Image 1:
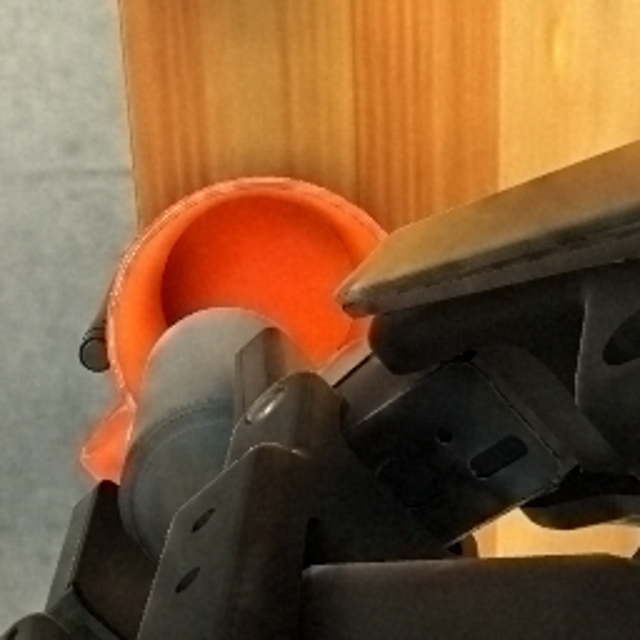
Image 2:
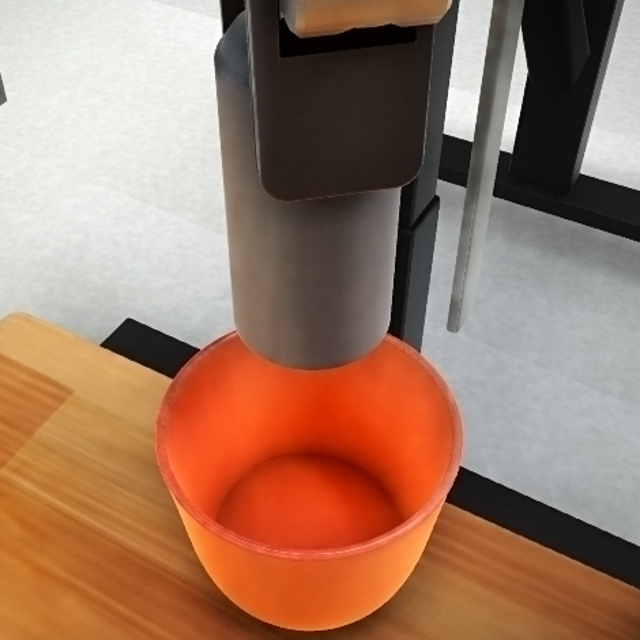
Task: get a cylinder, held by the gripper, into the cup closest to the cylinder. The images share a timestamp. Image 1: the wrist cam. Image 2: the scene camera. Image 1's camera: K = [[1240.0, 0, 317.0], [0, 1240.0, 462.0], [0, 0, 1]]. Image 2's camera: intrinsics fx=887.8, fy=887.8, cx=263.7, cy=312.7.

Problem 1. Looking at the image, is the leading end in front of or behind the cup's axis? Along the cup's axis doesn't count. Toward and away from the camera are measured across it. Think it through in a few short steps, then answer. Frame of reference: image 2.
Image 2: leading end at [311, 315], cup at [307, 421]
Image 1: leading end at [226, 387], cup at [265, 337]
Let g be the gap along the axis, d the offset away from image 2's camera, and s the offset to the right in image 2
s ≈ 0.7 mm
In image 2 it looks 19.0 mm out along the axis: 0.62 g + 0.78 d = 19.0
In image 1 it looks -7.7 mm across the axis (right is positive): -0.91 d - 0.4 s = -7.7
Solving: g = 20.4 mm, d = 8.2 mm
=> behind
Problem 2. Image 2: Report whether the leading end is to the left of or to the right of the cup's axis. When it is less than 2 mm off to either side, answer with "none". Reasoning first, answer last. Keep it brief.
Leading end at [311, 315], cup at [307, 421]
Gap along the axis ≈ 20.3 mm
Pushed straight in, it lands at [311, 388]
Its miss has a component of 3.4 px to the right
Scale that way ≈ 5.18 px/mm
Offset = 3.4 / 5.18 = 0.7 mm
=> none
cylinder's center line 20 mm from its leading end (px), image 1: [226, 424]
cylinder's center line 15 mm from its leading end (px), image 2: [311, 251]
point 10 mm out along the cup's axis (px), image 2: [307, 387]
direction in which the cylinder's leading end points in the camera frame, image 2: [0.04, 0.72, 0.69]
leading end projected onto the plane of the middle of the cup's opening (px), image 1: [226, 357]
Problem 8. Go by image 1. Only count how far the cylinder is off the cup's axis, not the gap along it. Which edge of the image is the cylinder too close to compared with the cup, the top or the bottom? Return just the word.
bottom
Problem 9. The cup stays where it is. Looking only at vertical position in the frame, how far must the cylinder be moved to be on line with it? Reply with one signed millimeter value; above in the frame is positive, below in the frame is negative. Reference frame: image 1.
+3.7 mm
